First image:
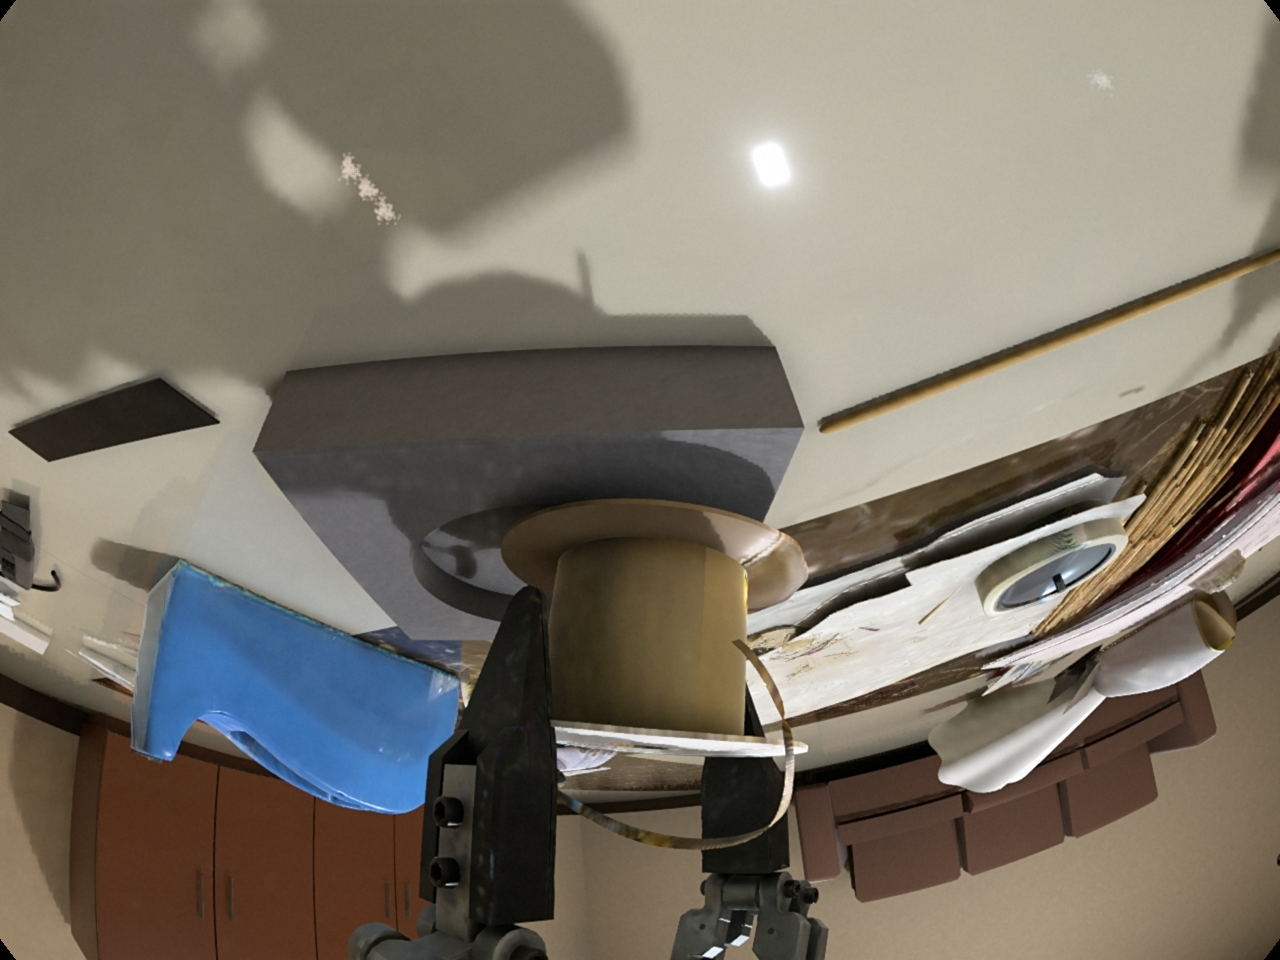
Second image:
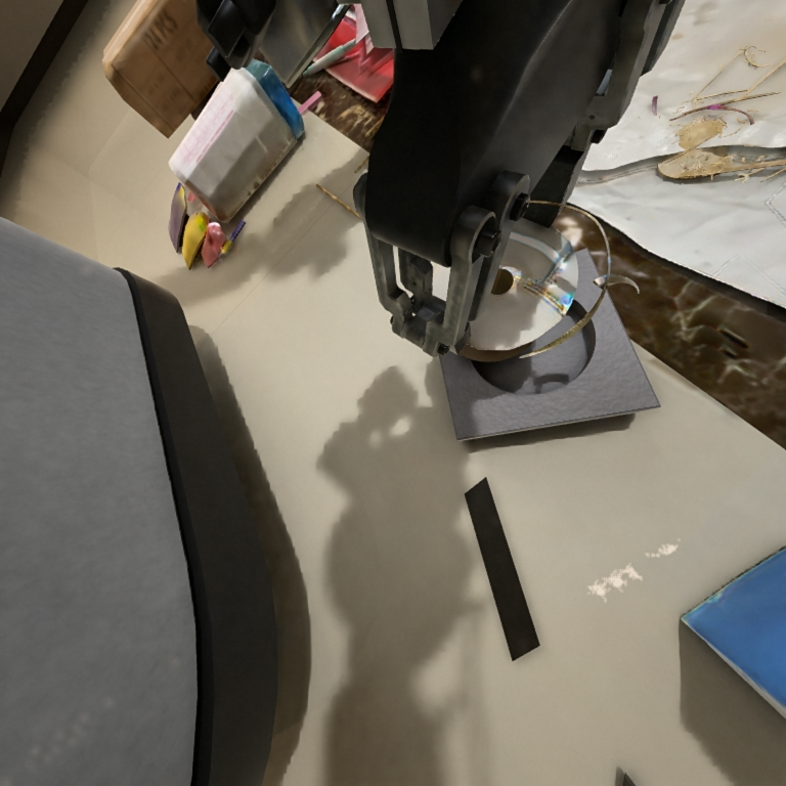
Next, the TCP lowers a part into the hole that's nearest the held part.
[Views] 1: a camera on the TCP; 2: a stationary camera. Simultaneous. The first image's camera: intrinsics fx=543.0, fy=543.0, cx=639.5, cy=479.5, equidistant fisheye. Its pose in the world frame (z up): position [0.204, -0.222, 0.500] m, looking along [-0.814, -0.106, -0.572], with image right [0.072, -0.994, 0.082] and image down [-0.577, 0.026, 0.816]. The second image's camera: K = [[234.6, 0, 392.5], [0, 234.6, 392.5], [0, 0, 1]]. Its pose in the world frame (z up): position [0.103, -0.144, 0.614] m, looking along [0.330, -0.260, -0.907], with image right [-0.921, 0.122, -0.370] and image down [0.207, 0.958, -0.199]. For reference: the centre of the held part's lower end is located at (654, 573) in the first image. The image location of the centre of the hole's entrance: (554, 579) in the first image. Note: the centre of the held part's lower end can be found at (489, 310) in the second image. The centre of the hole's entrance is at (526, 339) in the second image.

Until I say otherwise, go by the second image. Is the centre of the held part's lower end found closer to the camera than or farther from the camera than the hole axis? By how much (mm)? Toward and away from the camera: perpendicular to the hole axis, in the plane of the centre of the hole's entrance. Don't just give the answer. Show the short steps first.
The second image: leading end at (489, 310), hole at (526, 339)
The first image: leading end at (654, 573), hole at (554, 579)
Let g be the gap along the axis, d the offset away from the second image's camera, and s the offset to the right in the second image
s ≈ -27.2 mm
In the second image it looks 15.1 mm out along the axis: 0.4 g + 0.9 d + 0.16 s = 15.1
In the first image it looks -1.2 mm out along the axis: 0.91 g + 0.12 d + 0.4 s = -1.2
Solving: g = 8.3 mm, d = 17.9 mm
Final answer: 17.9 mm farther
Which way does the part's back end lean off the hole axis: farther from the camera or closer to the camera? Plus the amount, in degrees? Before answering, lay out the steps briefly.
If it were straight, the part would be seen about 29° from end-on
It's seen about 22° from end-on
Its back end leans 29 - 22 = 7° closer to the camera, so its leading end points farther from the camera
Final answer: 7 degrees closer
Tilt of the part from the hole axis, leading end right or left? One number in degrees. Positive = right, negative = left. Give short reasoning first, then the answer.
Leading end at (489, 310)
50 mm back along its center line: (501, 273)
If it were straight, that would be at (489, 263)
The difference has a component of 13.5 px right
At about 2.0 px/mm, that's 13.5 / 2.0 = 6.8 mm
Its back end leans asin(6.8 / 50) = 8° that way, so its leading end points left
Final answer: -8
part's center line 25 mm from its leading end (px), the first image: (646, 671)
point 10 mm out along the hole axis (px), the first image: (554, 611)
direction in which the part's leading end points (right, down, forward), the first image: [0.09, -0.85, 0.51]
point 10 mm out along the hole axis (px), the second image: (528, 333)
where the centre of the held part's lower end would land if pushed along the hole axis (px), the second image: (489, 316)
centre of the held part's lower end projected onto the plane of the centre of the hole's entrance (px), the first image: (651, 544)
